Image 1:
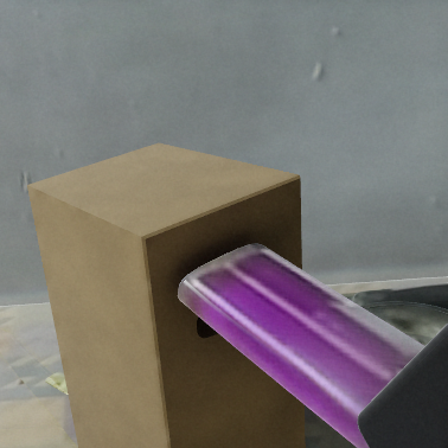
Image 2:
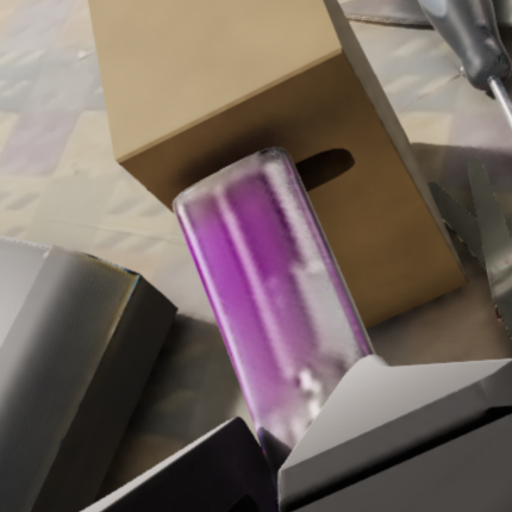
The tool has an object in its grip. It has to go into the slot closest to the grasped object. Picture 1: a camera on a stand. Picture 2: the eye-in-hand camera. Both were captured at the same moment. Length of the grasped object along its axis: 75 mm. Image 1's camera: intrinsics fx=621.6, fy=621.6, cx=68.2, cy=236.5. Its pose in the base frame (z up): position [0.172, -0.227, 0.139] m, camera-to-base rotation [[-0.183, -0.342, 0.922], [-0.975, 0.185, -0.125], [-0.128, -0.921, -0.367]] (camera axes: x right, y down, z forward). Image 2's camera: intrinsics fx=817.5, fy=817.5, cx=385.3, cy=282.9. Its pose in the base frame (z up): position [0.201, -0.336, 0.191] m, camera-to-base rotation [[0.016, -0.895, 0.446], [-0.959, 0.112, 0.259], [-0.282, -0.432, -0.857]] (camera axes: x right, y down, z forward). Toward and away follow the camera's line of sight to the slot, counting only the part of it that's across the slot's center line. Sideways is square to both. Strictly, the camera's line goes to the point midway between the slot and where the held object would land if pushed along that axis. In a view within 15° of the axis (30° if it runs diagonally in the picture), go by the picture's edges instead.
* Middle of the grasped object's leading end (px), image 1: (219, 268)
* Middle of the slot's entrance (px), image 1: (239, 305)
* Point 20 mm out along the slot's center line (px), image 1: (310, 341)
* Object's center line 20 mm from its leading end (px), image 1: (294, 323)
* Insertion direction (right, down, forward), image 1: [-0.49, -0.26, 0.83]
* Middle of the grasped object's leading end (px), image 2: (228, 175)
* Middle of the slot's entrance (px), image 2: (294, 181)
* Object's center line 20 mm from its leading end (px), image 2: (265, 273)
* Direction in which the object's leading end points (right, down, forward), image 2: [-0.38, -0.88, 0.29]
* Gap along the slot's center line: 4 mm
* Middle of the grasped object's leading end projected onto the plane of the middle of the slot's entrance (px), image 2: (224, 160)
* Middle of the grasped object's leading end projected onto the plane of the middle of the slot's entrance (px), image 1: (207, 263)
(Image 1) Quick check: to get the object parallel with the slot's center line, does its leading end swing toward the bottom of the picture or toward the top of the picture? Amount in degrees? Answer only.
10° down
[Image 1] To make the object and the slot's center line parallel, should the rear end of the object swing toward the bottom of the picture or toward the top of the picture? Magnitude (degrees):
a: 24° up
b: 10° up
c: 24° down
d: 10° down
b
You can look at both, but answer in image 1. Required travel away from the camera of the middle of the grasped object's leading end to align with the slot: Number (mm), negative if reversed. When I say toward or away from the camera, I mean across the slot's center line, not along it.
15
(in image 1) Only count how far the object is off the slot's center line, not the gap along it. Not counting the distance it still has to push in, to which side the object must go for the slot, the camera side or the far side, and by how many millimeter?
To the far side, 15 mm.
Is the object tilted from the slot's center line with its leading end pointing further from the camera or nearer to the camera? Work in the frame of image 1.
Nearer
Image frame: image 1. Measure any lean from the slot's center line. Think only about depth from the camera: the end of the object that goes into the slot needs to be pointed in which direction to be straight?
Away from the camera
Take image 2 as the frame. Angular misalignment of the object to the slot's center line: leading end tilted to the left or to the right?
Left
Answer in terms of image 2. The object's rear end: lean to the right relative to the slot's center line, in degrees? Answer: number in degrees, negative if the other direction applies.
5
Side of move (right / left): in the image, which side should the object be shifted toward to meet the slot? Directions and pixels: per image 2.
Right
